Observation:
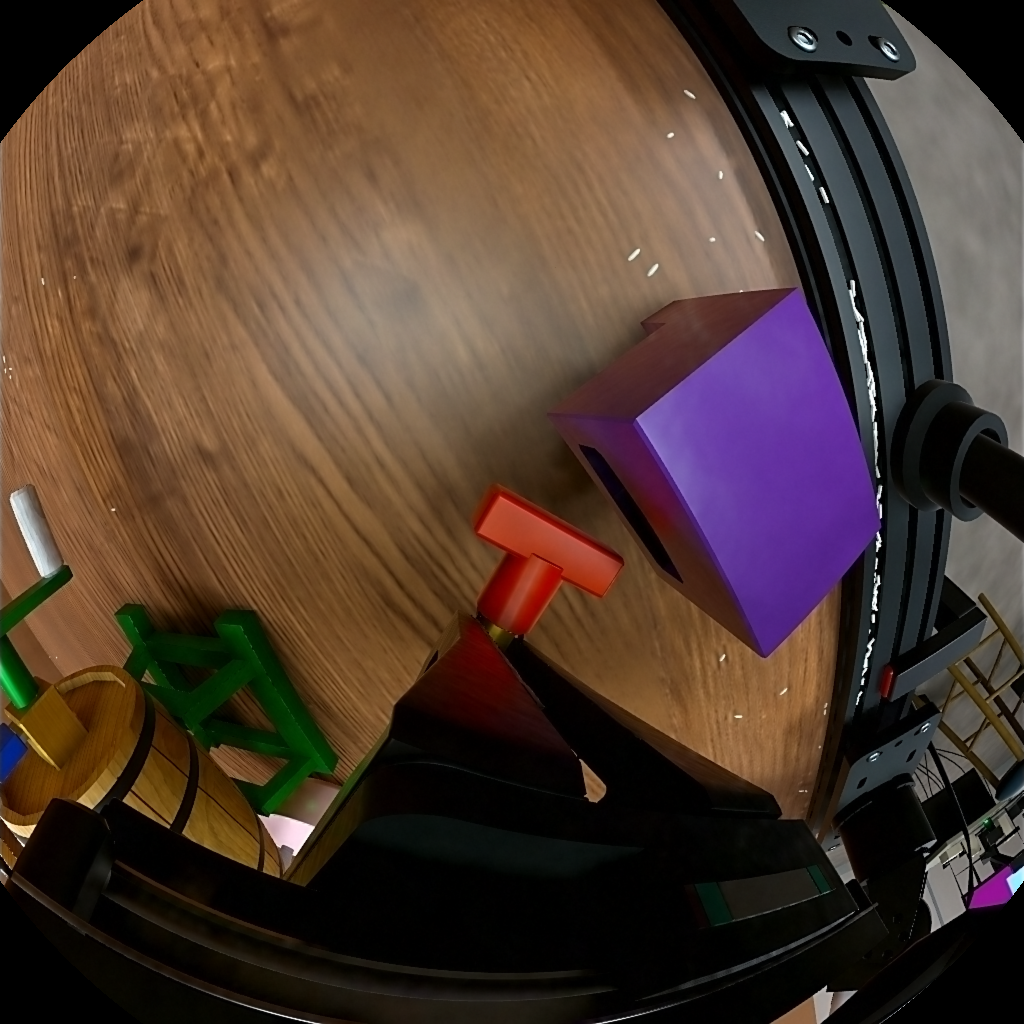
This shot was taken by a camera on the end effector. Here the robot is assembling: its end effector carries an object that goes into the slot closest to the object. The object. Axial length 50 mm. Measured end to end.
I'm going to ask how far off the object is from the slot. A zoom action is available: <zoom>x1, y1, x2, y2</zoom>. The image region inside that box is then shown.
<zoom>330, 320, 710, 700</zoom>
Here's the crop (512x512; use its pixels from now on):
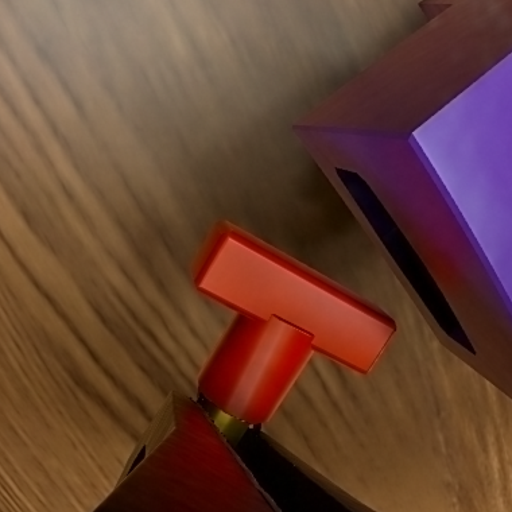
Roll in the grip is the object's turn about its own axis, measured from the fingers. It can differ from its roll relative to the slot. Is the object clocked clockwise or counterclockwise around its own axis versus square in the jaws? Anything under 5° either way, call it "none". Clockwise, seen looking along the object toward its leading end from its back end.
none
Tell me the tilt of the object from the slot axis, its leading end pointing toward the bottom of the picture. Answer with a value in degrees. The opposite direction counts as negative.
-19
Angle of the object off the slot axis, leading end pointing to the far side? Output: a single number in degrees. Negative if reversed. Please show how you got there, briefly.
If it were straight, the object would be seen about 86° from end-on
It's seen about 96° from end-on
Its back end leans 96 - 86 = 10° to the far side, so its leading end points to the near side
So: -10
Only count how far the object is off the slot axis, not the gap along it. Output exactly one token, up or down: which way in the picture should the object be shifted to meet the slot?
down
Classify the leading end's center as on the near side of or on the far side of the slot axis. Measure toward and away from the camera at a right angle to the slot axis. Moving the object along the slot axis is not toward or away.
far side
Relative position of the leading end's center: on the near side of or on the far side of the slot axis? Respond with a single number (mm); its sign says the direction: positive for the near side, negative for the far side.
-9.0
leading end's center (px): [312, 271]
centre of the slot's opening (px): [409, 264]
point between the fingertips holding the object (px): [201, 434]
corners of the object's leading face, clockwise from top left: [218, 214], [379, 305], [403, 326], [226, 227]
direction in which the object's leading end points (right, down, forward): [0.51, -0.85, -0.14]
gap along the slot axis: 12.8 mm
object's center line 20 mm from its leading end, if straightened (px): [225, 340]
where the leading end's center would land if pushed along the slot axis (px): [366, 227]
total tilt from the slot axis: 22°
